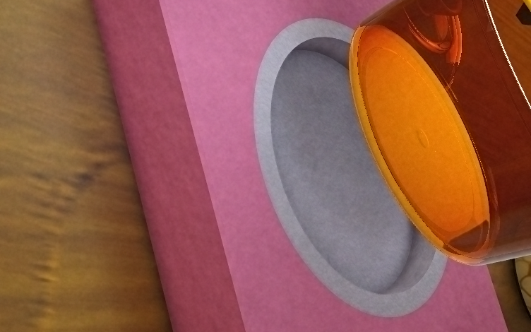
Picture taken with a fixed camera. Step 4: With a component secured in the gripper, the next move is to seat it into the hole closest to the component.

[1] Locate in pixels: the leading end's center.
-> (421, 138)

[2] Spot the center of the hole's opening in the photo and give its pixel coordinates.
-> (364, 160)

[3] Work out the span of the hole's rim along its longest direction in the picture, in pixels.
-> 269

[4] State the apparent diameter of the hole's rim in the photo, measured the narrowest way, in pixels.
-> 150

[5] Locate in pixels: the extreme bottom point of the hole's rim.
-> (411, 287)

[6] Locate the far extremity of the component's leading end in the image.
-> (460, 127)

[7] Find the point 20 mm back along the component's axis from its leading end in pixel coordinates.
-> (486, 111)

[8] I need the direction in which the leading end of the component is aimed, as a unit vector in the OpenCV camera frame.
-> [-0.67, 0.36, 0.65]

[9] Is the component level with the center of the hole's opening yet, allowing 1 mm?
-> no

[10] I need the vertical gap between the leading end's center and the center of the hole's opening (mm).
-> 16.8

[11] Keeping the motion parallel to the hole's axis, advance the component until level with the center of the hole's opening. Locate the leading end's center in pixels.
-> (374, 154)

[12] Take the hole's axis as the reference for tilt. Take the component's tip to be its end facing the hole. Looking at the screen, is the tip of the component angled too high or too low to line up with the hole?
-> Too low

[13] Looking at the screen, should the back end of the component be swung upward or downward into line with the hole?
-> downward

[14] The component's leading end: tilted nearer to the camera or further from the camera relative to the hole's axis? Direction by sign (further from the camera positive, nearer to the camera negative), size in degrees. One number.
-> -8

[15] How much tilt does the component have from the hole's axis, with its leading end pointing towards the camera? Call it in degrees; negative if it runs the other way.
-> 8

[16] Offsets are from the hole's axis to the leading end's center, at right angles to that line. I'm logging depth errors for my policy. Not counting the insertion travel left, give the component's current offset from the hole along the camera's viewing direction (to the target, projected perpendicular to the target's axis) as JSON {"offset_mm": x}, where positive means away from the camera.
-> {"offset_mm": 6.7}

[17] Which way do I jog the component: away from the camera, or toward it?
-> toward
